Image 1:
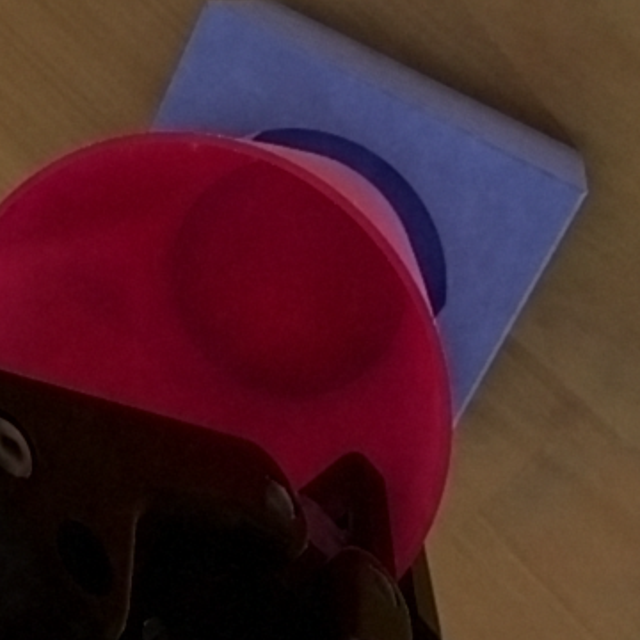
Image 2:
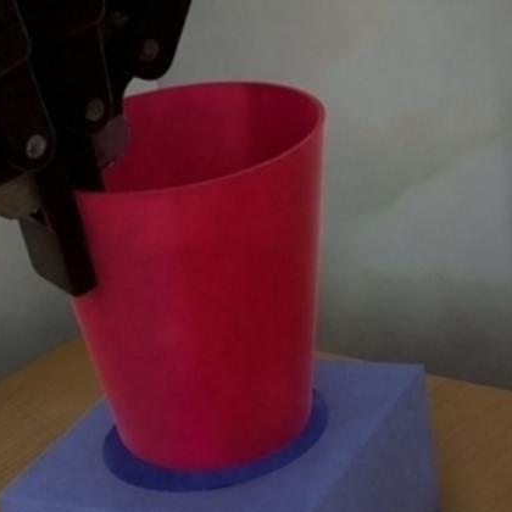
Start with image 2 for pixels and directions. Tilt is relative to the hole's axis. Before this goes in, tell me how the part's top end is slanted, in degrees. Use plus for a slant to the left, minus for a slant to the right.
-3°
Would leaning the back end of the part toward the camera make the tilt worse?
Yes
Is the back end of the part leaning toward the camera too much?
Yes
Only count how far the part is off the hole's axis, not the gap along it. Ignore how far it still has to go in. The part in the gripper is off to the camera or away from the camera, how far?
Away from the camera, 1 mm.
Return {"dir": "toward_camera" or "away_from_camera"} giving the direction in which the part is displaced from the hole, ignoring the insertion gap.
{"dir": "away_from_camera"}
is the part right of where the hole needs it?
yes
